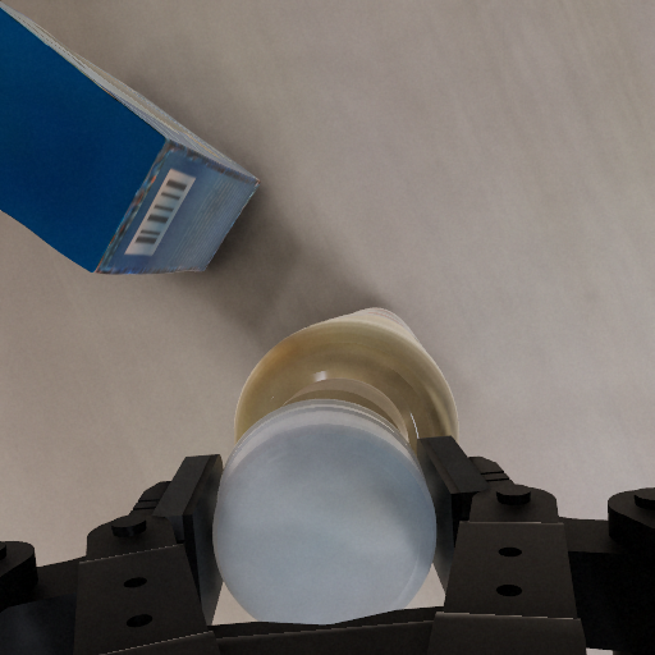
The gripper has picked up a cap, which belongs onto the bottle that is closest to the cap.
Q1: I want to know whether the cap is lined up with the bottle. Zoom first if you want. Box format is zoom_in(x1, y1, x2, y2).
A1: zoom_in(160, 260, 550, 650)
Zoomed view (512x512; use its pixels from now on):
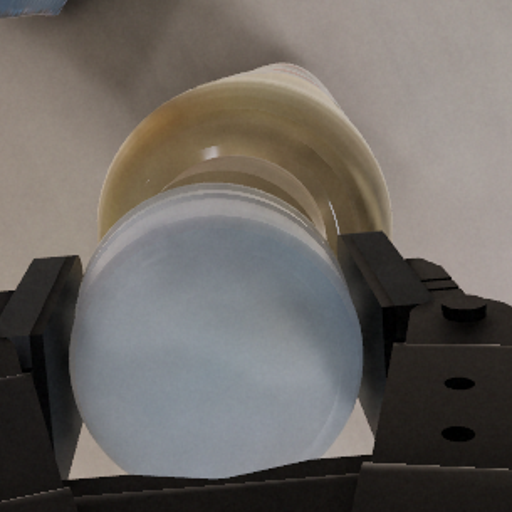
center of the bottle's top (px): [223, 273]
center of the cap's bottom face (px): [213, 314]
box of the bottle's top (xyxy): [121, 170, 328, 375]
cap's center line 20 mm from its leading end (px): [217, 366]
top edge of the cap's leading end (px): [213, 181]
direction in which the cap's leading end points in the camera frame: [-0.03, -0.12, 0.99]
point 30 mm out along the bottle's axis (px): [204, 319]
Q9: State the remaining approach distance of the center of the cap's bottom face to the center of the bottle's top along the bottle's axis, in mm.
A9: Can't tell exactly from nearly end-on: probably 4 to 22 mm. A look from the side would help.
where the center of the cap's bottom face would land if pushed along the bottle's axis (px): [224, 286]
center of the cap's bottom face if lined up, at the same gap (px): [212, 299]
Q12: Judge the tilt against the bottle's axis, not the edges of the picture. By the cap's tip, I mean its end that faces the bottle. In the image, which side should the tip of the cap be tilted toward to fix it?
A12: Right
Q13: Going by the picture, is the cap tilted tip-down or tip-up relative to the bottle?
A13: tip-up
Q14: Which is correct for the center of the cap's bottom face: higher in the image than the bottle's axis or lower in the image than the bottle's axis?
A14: lower
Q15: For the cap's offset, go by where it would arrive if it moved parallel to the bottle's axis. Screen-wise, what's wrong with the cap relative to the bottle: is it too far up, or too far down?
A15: It's too far down on the screen.
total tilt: 9°
